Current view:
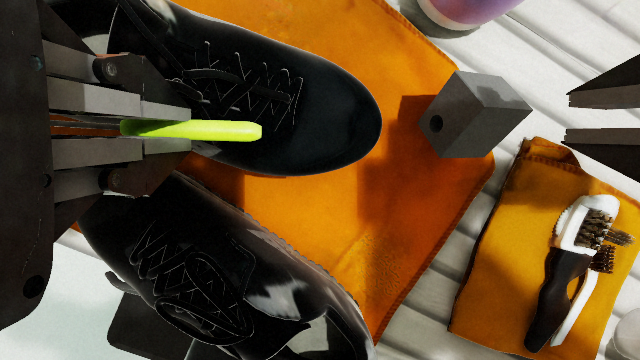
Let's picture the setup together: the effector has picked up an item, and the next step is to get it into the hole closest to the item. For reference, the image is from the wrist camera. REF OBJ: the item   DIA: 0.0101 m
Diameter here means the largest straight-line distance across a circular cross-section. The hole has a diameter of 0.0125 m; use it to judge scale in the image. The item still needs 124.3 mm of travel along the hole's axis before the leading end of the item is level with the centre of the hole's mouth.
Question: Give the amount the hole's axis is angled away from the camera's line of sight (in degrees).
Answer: 45 degrees

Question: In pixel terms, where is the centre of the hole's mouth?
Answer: [436, 123]

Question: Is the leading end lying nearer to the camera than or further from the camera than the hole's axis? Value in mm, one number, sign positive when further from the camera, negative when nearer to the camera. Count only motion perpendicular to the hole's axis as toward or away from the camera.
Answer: -7.4

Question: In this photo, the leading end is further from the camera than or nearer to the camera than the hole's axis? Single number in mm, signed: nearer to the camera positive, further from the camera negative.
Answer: 7.4

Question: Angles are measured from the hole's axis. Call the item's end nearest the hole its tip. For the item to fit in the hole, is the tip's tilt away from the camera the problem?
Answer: No

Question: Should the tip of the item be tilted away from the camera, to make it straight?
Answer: Yes

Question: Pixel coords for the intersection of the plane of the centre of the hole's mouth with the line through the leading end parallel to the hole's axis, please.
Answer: [443, 135]

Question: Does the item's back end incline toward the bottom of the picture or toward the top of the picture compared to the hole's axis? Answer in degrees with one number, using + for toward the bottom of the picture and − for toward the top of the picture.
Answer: -1

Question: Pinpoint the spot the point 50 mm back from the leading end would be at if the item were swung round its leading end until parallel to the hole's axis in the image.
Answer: [149, 129]

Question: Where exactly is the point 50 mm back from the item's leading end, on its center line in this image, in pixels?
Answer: [155, 127]
